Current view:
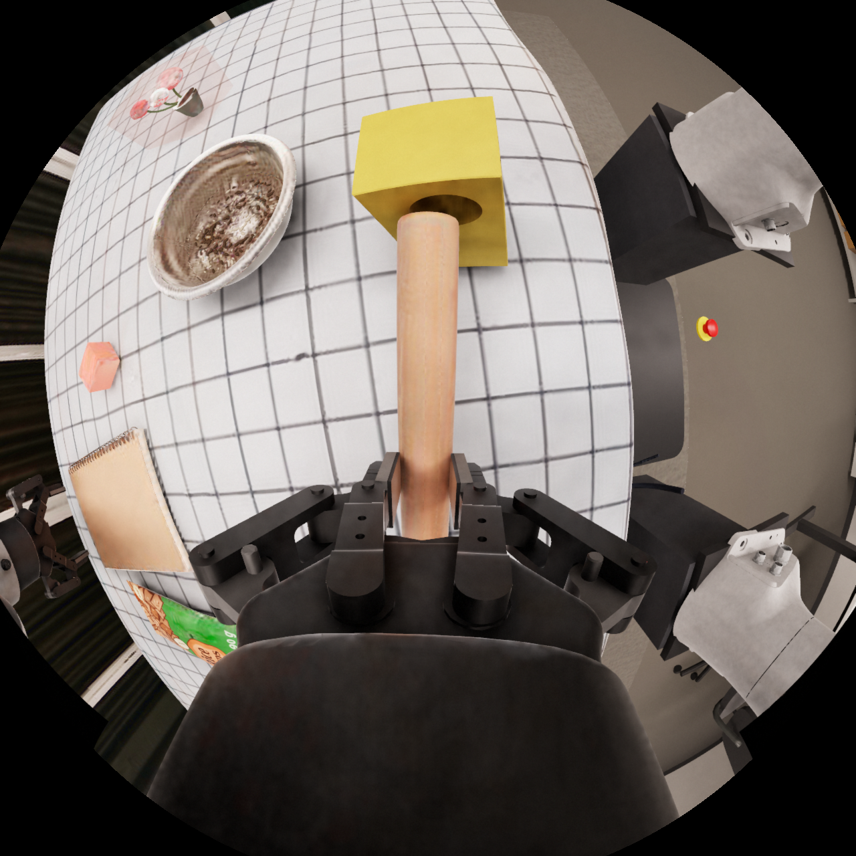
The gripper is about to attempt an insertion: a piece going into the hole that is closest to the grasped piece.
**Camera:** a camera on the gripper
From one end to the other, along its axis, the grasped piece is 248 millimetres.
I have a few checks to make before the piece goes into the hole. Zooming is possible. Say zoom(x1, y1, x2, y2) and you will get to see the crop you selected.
zoom(240, 130, 530, 420)
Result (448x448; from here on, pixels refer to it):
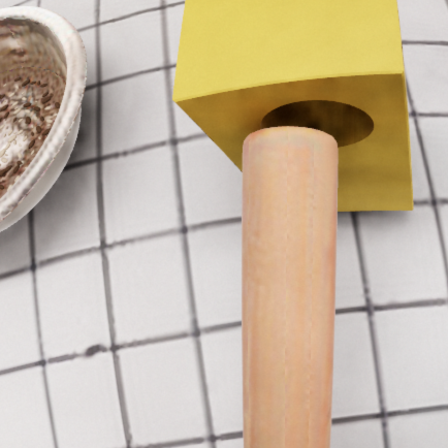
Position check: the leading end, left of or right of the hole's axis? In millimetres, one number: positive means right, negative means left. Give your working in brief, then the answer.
Leading end at (289, 135), hole at (317, 126)
Gap along the axis ≈ 3.7 mm
Pushed straight in, it lands at (290, 125)
Its miss has a component of 27.1 px left
Scale that way ≈ 3.47 px/mm
Offset = 27.1 / 3.47 = 7.8 mm
Answer: -7.8
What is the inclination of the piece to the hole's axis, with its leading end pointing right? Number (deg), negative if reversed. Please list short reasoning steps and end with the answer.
Leading end at (289, 135)
50 mm back along its center line: (287, 300)
If it were straight, that would be at (287, 298)
The difference has a component of 0.6 px left
At about 3.57 px/mm, that's 0.6 / 3.57 = 0.2 mm
Its tail end leans asin(0.2 / 50) = 0° that way
Answer: 0
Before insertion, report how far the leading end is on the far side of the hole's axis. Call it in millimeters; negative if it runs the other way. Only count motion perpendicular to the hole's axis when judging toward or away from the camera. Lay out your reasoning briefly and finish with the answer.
Leading end at (289, 135), hole at (317, 126)
Gap along the axis ≈ 3.7 mm
Pushed straight in, it lands at (290, 125)
Its miss has a component of 1.2 px closer to the camera
Scale that way ≈ 1.59 px/mm
Offset = 1.2 / 1.59 = 0.8 mm
Answer: -0.8
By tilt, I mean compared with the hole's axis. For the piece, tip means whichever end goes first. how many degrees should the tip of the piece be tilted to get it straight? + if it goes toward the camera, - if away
-12°
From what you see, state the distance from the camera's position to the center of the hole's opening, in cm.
15.4 cm
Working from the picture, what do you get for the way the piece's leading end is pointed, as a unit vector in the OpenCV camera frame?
[0.01, -0.93, -0.36]
